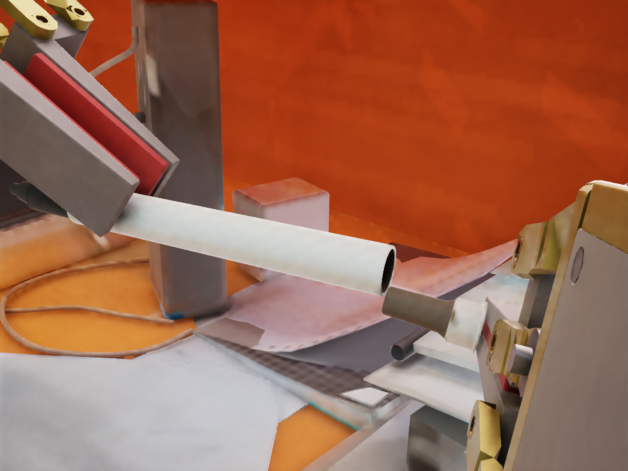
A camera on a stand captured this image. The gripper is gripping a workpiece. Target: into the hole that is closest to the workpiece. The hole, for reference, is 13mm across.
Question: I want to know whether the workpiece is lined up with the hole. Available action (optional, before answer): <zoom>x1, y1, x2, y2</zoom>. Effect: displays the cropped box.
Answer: <zoom>340, 210, 490, 360</zoom>
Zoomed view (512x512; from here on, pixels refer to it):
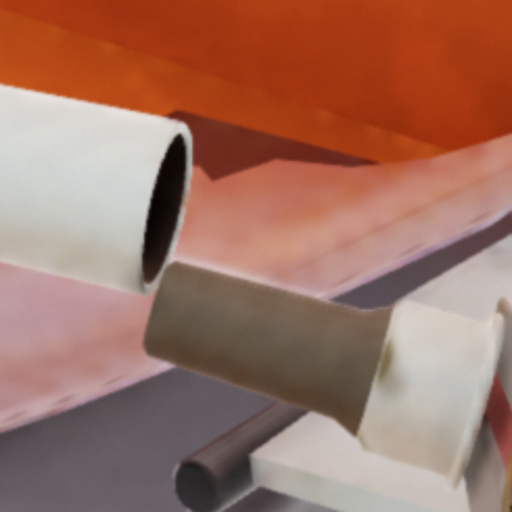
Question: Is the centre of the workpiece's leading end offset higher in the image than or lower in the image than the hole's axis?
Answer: Lower
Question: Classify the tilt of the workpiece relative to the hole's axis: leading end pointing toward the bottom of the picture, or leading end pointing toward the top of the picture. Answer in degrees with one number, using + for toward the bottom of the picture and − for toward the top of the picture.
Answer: -4
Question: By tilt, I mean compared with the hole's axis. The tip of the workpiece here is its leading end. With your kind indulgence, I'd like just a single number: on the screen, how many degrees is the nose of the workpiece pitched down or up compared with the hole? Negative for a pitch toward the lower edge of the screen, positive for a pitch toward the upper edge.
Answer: +4°
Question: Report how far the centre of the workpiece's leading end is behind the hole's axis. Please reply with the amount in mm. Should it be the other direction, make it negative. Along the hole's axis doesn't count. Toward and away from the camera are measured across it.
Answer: -2
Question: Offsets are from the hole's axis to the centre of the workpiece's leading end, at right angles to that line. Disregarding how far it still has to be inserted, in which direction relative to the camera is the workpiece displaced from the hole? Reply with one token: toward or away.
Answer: toward
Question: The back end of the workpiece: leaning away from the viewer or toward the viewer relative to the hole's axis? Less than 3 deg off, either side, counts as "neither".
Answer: Away
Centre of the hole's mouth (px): (165, 209)
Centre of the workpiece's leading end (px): (154, 306)
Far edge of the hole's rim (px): (182, 214)
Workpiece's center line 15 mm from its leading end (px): (330, 359)
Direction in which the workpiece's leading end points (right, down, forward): [-0.95, -0.28, 0.17]
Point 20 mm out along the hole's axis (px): (400, 259)
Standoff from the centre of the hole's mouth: 1 mm
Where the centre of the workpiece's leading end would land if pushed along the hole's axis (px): (139, 302)
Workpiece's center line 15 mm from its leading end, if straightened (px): (331, 345)
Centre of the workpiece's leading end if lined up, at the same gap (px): (181, 212)
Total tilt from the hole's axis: 10 deg
